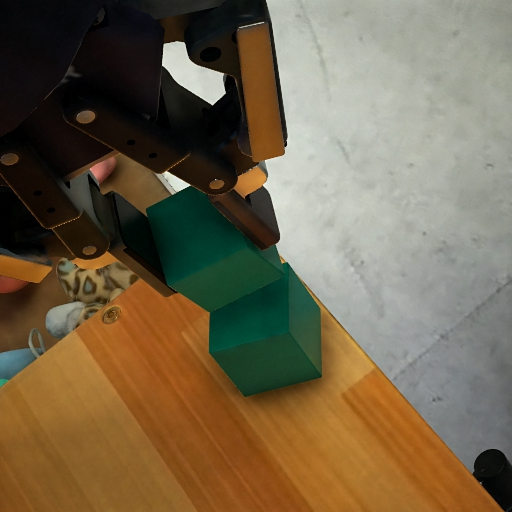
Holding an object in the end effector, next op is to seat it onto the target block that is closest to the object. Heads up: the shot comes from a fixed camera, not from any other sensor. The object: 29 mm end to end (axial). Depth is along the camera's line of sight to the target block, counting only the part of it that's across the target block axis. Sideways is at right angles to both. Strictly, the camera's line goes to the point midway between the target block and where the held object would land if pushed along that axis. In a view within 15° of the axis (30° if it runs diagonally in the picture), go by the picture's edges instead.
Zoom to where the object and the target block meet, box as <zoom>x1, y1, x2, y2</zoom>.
<zoom>100, 170, 360, 430</zoom>
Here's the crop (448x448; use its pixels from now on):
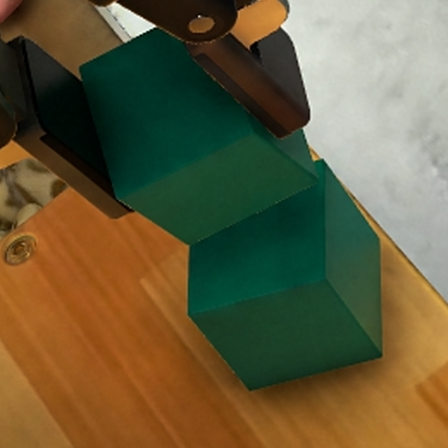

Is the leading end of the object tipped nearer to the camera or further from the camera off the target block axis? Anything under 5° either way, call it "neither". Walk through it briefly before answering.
Leading end at (233, 149)
20 mm back along its center line: (185, 114)
If it were straight, that would be at (187, 87)
The difference has a component of 17.1 px nearer to the camera
At about 3.74 px/mm, that's 17.1 / 3.74 = 4.6 mm
Its top leans asin(4.6 / 20) = 13° that way, so its leading end points further from the camera
=> further

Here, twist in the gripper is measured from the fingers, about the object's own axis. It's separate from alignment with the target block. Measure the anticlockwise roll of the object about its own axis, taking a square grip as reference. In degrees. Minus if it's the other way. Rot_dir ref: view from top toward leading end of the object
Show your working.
Across its leading end, its midline runs from (168, 182) to (299, 116)
Square in the fingers, that would run from (168, 181) to (300, 117)
So it's rolled about 1° anticlockwise
=> 1

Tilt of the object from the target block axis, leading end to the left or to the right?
right

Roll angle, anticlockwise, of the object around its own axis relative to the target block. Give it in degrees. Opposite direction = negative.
10

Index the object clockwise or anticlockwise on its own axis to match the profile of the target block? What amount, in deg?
clockwise, 10°

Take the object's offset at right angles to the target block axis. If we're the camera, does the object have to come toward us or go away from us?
toward us

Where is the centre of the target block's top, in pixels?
(255, 235)

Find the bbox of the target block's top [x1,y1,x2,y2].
[185, 155, 325, 316]

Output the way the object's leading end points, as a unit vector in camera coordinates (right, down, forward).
[0.43, 0.32, 0.84]

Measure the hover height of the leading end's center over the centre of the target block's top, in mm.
20.0 mm

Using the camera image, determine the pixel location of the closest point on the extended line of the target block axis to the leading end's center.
(210, 176)

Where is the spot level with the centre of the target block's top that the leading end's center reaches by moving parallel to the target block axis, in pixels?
(277, 208)
